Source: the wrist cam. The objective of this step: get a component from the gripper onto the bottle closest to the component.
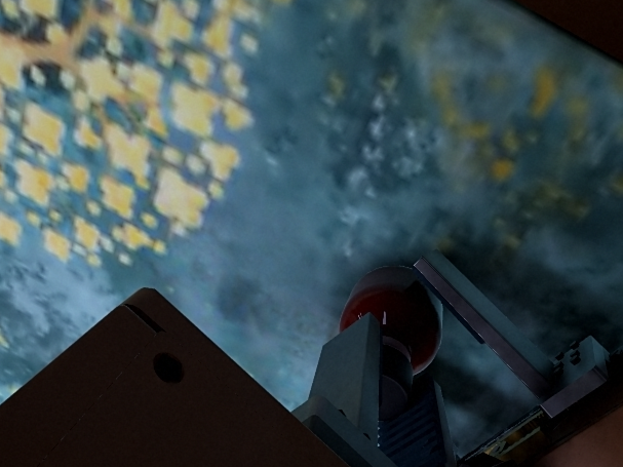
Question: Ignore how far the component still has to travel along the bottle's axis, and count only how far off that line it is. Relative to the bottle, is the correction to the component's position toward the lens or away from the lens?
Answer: Away from the lens
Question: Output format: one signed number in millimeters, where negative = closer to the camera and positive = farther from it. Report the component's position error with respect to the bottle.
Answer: -1.9
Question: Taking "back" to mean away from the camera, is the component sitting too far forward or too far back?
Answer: too far forward
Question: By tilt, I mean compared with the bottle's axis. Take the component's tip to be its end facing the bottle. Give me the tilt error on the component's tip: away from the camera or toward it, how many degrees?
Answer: Toward the camera, 6°
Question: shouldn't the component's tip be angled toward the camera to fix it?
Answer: no
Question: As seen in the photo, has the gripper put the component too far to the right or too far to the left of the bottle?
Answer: It has put it too far to the left.
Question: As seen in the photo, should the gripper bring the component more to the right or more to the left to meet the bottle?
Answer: It should bring it more to the right.
